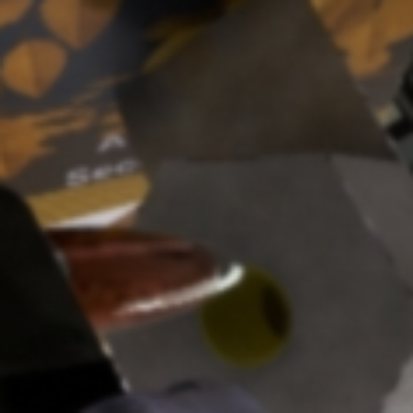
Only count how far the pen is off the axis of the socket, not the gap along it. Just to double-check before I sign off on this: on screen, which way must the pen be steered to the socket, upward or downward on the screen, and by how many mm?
Downward, 8 mm
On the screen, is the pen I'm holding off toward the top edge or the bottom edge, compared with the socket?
top
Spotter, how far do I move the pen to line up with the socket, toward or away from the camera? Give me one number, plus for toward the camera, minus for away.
-6 mm
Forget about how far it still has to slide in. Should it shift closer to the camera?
No
